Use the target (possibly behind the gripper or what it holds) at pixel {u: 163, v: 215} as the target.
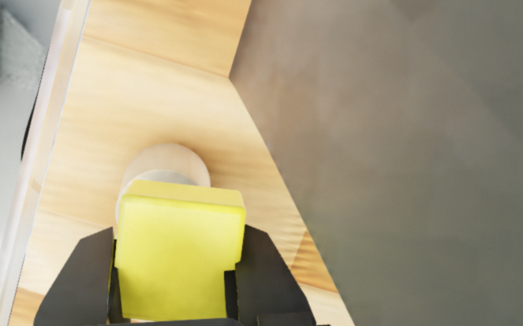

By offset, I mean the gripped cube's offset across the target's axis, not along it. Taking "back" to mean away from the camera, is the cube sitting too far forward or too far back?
too far forward

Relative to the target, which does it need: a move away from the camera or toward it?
away

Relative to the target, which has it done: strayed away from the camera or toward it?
toward

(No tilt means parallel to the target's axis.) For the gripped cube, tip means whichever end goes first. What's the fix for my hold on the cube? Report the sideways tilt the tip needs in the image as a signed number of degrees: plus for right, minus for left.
-1.8°

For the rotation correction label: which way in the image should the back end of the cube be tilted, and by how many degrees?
Right, 1.8°

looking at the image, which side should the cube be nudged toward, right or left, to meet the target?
left

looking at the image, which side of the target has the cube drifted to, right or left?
right

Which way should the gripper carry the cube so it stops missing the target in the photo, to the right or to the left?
It should carry it to the left.

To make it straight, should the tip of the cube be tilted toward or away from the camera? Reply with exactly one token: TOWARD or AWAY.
TOWARD

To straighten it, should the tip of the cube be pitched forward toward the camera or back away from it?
The tip should be pitched forward toward the camera.

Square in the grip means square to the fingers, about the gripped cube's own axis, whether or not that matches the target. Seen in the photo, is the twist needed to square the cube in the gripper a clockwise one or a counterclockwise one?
It's a counterclockwise twist.

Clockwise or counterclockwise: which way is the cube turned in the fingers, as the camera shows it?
clockwise
